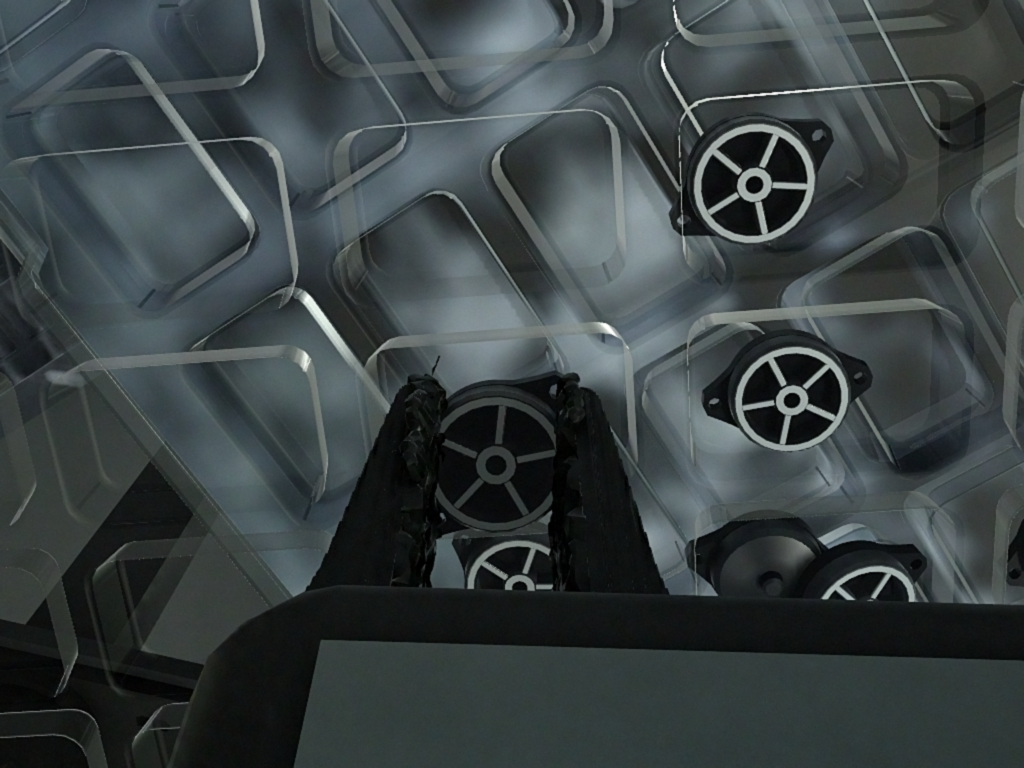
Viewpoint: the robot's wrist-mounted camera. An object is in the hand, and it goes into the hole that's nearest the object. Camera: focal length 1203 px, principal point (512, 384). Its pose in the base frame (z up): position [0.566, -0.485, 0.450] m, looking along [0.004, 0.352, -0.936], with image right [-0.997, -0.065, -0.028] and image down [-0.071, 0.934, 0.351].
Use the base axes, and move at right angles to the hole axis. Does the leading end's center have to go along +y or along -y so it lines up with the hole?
+y
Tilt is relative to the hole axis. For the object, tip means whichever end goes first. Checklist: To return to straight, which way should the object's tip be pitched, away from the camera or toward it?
The tip should be pitched 7.9° toward the camera.
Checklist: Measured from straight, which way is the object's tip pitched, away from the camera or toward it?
The tip is pitched 7.9° away from the camera.
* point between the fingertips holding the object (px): (498, 404)
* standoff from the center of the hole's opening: 28 mm
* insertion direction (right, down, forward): [0.03, -0.35, 0.94]
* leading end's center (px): (497, 450)
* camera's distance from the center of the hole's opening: 18.6 cm
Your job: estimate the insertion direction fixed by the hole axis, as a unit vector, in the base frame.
[0.00, 0.00, -1.00]
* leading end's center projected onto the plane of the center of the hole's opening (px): (504, 376)
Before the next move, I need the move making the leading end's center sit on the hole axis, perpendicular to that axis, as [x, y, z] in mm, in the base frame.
[0.1, 7.6, 0.0]
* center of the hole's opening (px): (501, 422)
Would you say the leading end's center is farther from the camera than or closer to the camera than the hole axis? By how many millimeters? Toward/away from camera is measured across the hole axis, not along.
8 mm closer
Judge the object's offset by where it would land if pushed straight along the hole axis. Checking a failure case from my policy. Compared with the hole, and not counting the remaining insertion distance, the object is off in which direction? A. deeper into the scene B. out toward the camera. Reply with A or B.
B
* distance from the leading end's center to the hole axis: 8 mm
